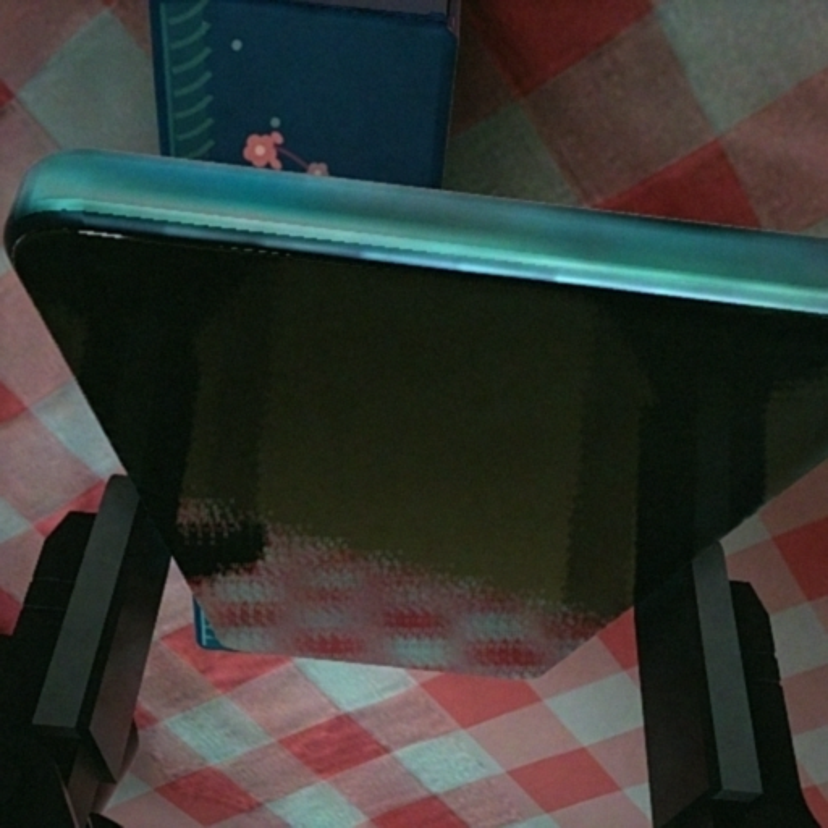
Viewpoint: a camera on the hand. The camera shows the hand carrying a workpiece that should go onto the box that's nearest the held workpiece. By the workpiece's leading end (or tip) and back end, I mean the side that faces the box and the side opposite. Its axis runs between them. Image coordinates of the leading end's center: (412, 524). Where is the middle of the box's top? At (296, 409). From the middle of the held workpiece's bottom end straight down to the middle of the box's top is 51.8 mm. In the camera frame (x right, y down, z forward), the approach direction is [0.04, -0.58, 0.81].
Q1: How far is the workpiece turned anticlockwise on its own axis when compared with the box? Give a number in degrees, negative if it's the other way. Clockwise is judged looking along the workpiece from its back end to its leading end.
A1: -2

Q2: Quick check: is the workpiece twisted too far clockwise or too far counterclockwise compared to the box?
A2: clockwise

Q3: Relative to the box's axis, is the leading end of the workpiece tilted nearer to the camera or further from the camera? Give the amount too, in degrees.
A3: 29° nearer

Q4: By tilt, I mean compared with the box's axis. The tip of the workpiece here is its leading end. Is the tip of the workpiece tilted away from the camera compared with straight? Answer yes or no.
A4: no

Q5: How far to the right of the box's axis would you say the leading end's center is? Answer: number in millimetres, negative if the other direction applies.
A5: +23.7

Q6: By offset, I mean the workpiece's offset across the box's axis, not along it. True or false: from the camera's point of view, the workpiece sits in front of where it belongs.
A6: True

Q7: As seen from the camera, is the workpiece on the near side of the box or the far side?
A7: near

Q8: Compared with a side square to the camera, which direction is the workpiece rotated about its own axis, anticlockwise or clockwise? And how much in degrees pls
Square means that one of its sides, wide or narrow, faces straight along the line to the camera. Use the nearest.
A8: 4° clockwise

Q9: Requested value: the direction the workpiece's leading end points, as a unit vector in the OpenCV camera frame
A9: [0.08, -0.90, 0.43]

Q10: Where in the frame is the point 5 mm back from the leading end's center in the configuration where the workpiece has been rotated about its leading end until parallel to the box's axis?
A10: (411, 547)

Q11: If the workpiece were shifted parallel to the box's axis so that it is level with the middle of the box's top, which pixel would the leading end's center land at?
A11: (424, 348)

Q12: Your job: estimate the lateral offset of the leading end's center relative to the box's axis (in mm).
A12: 31.2
